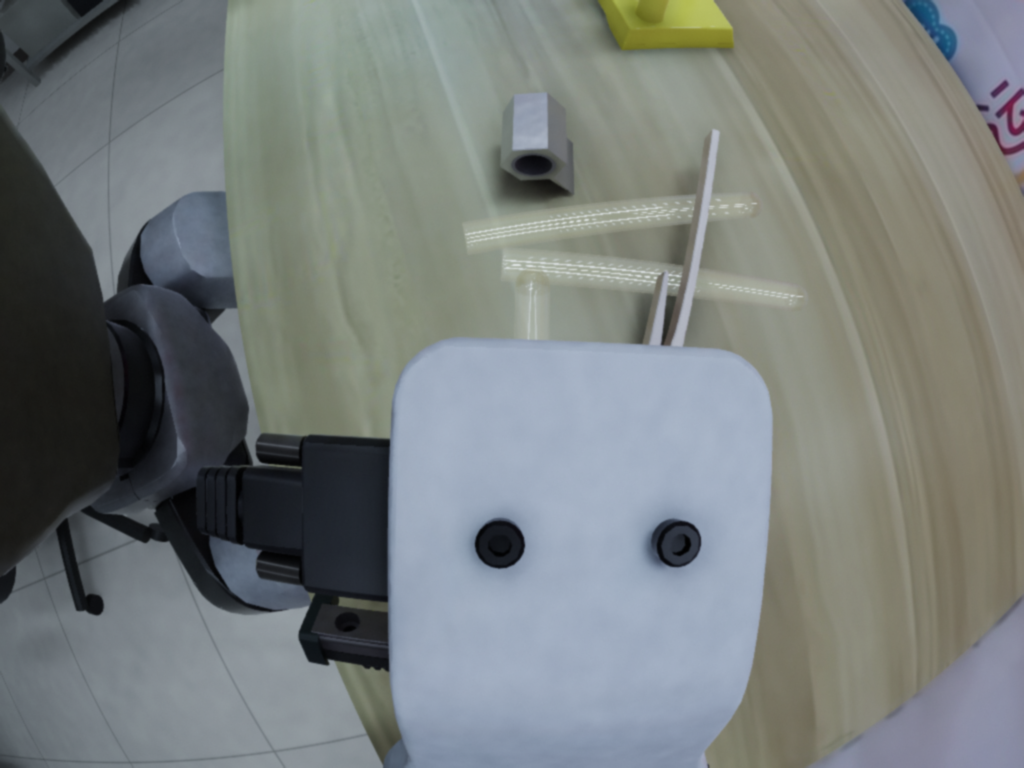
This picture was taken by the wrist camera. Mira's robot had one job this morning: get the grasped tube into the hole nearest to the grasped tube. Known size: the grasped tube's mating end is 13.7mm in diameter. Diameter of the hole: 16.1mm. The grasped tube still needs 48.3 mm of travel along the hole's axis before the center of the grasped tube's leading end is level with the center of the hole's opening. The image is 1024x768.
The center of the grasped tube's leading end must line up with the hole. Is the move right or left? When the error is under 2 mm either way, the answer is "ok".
ok
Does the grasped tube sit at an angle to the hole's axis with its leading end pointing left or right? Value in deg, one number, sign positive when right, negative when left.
-1
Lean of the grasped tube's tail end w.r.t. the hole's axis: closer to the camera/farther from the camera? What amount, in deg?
closer, 6 degrees
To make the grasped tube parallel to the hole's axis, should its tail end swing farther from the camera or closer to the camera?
farther
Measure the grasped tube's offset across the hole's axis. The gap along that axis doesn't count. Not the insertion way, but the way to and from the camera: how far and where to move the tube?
2.2 mm closer to the camera
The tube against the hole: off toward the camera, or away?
away
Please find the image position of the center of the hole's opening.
(533, 165)
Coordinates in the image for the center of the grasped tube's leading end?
(532, 269)
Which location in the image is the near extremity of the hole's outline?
(533, 155)
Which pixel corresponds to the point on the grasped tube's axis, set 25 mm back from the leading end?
(532, 328)
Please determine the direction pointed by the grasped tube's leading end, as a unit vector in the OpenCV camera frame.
[0.02, -0.97, 0.22]
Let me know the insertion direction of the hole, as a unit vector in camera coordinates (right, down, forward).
[0.03, -0.99, 0.12]
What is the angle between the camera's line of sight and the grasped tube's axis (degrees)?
64 degrees
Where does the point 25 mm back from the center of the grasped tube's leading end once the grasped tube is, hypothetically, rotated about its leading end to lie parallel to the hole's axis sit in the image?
(531, 329)
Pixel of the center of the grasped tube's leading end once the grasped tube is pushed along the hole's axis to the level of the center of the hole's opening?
(534, 168)
